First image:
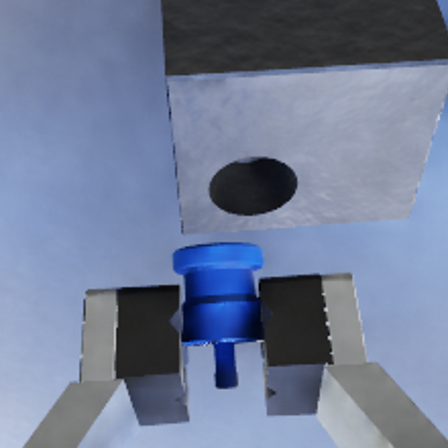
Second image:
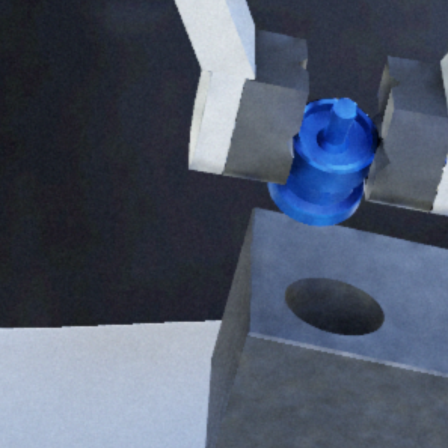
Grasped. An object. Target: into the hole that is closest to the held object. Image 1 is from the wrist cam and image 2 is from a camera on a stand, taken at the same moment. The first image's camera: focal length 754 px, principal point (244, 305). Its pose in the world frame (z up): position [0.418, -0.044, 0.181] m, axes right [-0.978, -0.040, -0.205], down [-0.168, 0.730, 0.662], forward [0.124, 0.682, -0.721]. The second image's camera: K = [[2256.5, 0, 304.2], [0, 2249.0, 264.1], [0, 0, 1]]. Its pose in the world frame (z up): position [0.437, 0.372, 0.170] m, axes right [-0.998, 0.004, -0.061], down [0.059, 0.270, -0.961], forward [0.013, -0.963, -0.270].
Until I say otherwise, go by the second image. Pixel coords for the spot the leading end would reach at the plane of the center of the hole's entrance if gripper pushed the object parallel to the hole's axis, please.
(287, 278)

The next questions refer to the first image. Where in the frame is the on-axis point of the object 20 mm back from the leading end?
(225, 373)

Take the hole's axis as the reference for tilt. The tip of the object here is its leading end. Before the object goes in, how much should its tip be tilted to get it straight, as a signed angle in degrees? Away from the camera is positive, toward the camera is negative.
+26.8°

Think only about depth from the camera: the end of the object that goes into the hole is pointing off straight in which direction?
Toward the camera

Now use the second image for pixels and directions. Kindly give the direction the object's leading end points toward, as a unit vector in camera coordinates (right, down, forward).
[-0.20, 0.51, 0.84]

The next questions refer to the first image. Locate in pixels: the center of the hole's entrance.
(253, 187)

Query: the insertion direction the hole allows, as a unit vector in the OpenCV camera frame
[-0.09, -0.85, 0.52]

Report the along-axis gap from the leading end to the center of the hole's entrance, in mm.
16.9 mm

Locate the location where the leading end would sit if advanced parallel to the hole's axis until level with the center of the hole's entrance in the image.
(210, 170)

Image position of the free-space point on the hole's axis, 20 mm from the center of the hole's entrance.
(265, 279)

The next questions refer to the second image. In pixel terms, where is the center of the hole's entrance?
(334, 306)

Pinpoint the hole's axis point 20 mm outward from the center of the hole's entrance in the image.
(367, 198)

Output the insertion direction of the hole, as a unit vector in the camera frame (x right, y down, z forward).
[-0.24, 0.83, 0.50]

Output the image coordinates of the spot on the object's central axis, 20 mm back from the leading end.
(341, 114)

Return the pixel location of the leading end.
(313, 188)

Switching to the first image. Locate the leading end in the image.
(217, 249)

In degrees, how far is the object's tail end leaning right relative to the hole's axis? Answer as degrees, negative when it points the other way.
-2.6

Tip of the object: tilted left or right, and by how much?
Right by 2.6°

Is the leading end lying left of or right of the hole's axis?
Left

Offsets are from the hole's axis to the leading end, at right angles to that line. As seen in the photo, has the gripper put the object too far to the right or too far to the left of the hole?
It has put it too far to the left.

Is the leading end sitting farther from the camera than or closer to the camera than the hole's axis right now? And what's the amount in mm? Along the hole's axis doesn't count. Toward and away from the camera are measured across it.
Closer, 5.8 mm

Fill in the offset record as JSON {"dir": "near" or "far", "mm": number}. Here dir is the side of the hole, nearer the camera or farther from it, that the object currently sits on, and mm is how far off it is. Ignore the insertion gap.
{"dir": "near", "mm": 5.8}

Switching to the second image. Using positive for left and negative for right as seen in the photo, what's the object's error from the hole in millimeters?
+8.3 mm
